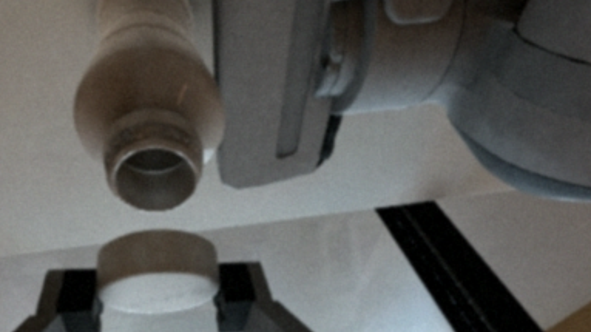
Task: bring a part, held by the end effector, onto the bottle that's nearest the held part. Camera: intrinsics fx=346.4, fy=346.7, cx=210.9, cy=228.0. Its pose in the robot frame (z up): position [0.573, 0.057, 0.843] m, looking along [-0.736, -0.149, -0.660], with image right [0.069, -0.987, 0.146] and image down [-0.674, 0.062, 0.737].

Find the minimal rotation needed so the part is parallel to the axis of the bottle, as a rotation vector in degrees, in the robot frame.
[1, 12, 0]
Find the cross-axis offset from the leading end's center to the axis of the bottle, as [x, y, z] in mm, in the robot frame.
[6.5, -0.6, 0.0]
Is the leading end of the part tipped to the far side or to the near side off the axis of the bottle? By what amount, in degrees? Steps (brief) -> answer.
If it were straight, the part would be seen about 52° from end-on
It's seen about 64° from end-on
Its back end leans 64 - 52 = 12° to the far side, so its leading end points to the near side
=> 12 degrees to the near side
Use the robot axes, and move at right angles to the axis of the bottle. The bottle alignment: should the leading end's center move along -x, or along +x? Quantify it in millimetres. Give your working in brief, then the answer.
Move right ≈ 0.6 mm, along [0.00, -1.00, 0.00]
Move to the far side ≈ -6.5 mm, along [-1.00, 0.00, 0.00]
x: 0.6 × 0.0 + -6.5 × -1.0 = 6.5 mm
=> 6.5 mm +x
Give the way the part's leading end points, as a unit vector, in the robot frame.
[0.21, -0.02, -0.98]
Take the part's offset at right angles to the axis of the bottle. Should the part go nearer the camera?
Yes
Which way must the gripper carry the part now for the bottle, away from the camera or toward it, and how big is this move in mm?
Toward the camera, 6.5 mm.
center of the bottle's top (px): (155, 182)
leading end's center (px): (158, 257)
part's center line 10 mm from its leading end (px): (159, 286)
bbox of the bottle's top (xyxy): [109, 144, 199, 213]
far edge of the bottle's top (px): (157, 213)
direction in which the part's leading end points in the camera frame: [-0.10, -0.86, 0.50]
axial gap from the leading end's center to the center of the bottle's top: 30.5 mm
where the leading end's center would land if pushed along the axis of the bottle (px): (155, 195)
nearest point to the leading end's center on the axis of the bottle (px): (159, 245)
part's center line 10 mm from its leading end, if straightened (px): (160, 283)
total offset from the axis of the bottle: 6.5 mm
